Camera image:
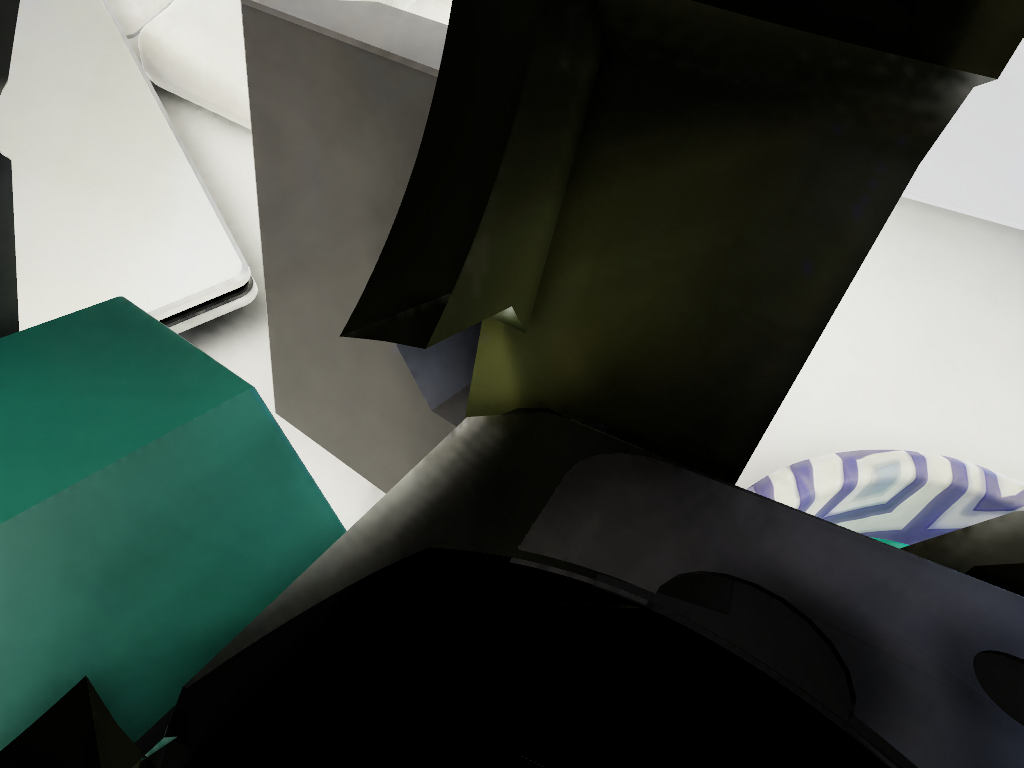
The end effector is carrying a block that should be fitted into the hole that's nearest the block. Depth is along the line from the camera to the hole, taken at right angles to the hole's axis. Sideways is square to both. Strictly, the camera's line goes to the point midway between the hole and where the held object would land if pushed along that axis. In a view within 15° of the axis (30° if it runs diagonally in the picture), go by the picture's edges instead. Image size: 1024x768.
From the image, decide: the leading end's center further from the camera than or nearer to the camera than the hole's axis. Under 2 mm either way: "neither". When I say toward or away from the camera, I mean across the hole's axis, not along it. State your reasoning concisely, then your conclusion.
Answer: Leading end at (222, 496), hole at (482, 344)
Gap along the axis ≈ 47.9 mm
Pushed straight in, it lands at (508, 317)
Its miss has a component of 36.4 px nearer to the camera
Scale that way ≈ 4.66 px/mm
Offset = 36.4 / 4.66 = 7.8 mm
=> nearer

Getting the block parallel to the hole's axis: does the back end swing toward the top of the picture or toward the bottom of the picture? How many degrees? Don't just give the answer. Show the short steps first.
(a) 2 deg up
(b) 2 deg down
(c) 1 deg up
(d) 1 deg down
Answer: Leading end at (222, 496)
10 mm back along its center line: (114, 568)
If it were straight, that would be at (111, 565)
The difference has a component of 4.0 px toward the bottom of the picture
At about 12.25 px/mm, that's 4.0 / 12.25 = 0.3 mm
Its back end leans asin(0.3 / 10) = 2° that way, so its leading end points toward the top of the picture
=> a

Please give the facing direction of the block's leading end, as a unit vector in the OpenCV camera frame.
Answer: [0.55, -0.46, 0.70]

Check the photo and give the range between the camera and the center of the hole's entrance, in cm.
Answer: 9.6 cm

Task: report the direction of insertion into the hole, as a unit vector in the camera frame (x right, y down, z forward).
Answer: [0.56, -0.43, 0.71]

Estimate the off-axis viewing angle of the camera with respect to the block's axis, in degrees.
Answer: 72 deg
